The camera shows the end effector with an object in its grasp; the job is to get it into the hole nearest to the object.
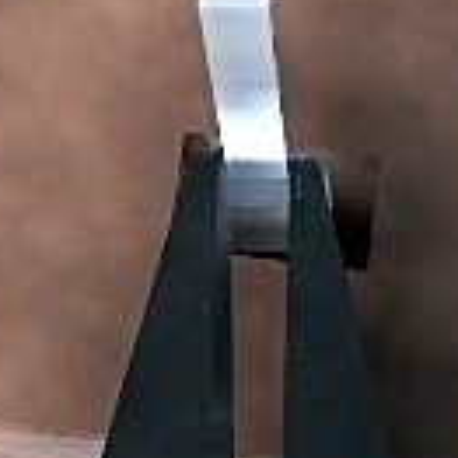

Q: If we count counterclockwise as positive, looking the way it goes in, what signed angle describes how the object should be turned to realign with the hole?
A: -6.7°
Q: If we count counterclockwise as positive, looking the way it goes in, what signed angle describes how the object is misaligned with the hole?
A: 6.7°
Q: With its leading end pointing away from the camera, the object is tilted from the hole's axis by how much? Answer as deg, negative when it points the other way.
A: -3.2
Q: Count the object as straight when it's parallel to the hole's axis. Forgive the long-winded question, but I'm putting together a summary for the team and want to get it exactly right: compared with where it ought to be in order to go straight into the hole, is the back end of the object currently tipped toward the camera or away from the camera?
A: Away
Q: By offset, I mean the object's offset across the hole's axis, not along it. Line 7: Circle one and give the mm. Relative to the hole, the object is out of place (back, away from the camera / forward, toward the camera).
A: Forward, toward the camera, 4 mm
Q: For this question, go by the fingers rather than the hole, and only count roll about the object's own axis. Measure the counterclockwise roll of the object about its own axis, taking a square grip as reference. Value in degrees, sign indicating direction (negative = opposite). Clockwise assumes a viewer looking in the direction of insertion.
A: -1.0
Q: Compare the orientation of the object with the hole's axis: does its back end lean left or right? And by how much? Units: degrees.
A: 1.0 deg left
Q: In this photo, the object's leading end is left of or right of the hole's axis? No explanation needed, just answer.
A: Left
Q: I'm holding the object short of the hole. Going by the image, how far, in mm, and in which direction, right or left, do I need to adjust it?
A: 1 mm, right
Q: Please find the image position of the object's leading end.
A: [264, 228]
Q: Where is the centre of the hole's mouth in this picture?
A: [274, 200]
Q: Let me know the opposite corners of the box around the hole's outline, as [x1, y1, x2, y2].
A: [167, 132, 380, 271]
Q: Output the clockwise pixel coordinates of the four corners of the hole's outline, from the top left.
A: [184, 132], [380, 155], [366, 271], [167, 246]
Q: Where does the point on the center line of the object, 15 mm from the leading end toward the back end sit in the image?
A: [249, 124]
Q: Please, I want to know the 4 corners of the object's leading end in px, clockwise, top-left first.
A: [200, 205], [330, 205], [330, 250], [198, 250]
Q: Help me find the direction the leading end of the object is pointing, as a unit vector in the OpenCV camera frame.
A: [0.04, 0.44, 0.89]
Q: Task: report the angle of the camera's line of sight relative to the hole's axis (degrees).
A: 16.7
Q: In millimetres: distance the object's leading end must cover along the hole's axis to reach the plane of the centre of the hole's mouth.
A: 7 mm
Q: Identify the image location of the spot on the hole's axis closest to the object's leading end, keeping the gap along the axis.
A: [271, 161]
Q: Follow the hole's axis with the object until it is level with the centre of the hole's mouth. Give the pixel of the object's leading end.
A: [268, 264]
